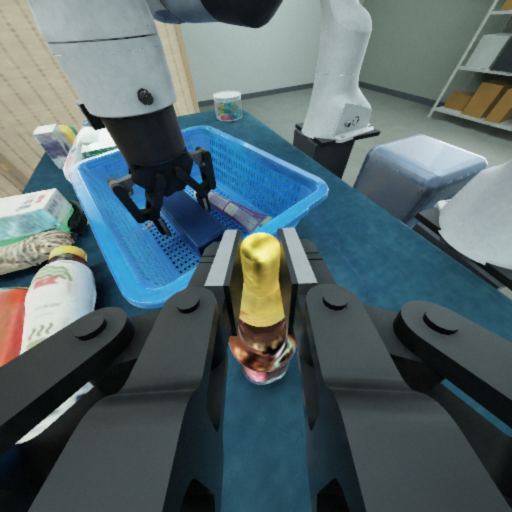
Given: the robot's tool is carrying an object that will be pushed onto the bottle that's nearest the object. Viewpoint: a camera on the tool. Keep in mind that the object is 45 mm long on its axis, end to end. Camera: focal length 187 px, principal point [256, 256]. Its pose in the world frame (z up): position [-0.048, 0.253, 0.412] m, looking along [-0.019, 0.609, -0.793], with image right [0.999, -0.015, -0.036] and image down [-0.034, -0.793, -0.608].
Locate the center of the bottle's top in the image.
[261, 312]
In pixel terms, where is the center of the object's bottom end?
[261, 296]
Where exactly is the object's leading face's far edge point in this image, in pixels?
[260, 270]
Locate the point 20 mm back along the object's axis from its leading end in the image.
[260, 279]
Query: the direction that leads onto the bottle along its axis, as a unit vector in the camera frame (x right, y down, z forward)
[0.04, 0.61, 0.79]
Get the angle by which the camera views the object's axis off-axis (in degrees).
25
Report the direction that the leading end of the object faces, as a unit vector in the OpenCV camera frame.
[0.03, 0.60, 0.80]
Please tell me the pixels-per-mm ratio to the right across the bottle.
1.6
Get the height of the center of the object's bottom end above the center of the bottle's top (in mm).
12.4
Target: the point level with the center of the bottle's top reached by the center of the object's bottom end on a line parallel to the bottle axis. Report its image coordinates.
[261, 305]
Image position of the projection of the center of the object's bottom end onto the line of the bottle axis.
[261, 304]
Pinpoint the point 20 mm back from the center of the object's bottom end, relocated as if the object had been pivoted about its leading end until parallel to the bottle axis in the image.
[260, 278]
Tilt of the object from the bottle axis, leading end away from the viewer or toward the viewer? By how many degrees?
0°
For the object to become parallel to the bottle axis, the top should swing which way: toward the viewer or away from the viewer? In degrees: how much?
0°
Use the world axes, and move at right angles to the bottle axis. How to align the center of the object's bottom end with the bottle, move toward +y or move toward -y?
-y
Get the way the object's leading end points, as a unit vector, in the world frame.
[-0.01, 0.00, -1.00]
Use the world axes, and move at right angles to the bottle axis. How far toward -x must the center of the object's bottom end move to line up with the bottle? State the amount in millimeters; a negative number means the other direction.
0.0
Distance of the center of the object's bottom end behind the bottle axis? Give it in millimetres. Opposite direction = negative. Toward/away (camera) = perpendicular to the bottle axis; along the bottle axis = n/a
+4.9
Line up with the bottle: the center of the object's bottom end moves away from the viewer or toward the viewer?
toward
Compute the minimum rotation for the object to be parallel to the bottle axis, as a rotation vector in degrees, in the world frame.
[0, 0, 0]
